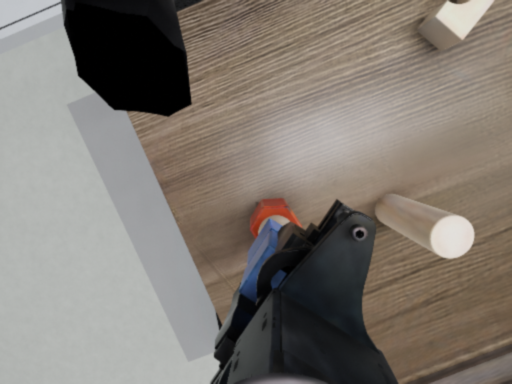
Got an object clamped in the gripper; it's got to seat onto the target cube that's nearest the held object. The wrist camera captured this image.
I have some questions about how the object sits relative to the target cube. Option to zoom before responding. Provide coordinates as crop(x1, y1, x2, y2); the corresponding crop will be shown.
crop(230, 200, 340, 310)
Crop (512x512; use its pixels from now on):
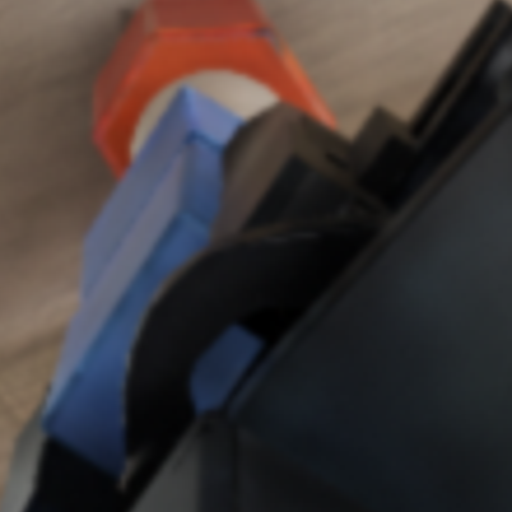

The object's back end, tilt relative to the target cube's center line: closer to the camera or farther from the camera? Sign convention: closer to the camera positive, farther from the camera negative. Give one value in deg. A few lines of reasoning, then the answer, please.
Leading end at [224, 294]
20 mm back along its center line: [224, 357]
If it were straight, that would be at [239, 360]
The difference has a component of 5.0 px closer to the camera
At about 8.61 px/mm, that's 5.0 / 8.61 = 0.6 mm
Its back end leans asin(0.6 / 20) = 2° that way, so its leading end points farther from the camera
So: 2

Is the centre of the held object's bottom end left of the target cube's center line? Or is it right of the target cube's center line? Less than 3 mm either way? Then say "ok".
ok

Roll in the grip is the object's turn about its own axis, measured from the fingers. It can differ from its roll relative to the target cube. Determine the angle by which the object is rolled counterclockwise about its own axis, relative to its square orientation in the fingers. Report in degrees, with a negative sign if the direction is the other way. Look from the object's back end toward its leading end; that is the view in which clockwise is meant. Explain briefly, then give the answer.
Across its leading end, its midline runs from [125, 232] to [323, 357]
Square in the fingers, that would run from [126, 231] to [322, 357]
So it's rolled about 1° counterclockwise
So: 1

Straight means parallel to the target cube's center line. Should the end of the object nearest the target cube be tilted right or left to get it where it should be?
left

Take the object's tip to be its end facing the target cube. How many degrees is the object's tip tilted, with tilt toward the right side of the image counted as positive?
4°

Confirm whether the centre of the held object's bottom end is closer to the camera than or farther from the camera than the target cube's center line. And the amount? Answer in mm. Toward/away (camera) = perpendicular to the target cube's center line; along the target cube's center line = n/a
closer, 1.7 mm

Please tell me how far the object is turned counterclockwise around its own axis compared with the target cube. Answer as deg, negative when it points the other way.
0

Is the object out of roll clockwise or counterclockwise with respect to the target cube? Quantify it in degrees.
0°

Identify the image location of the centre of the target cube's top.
[223, 273]

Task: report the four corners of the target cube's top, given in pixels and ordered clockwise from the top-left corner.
[193, 126], [373, 235], [252, 417], [74, 312]

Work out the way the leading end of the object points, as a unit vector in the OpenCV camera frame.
[0.07, -0.12, 0.99]

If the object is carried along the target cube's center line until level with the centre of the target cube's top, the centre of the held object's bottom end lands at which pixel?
[217, 262]
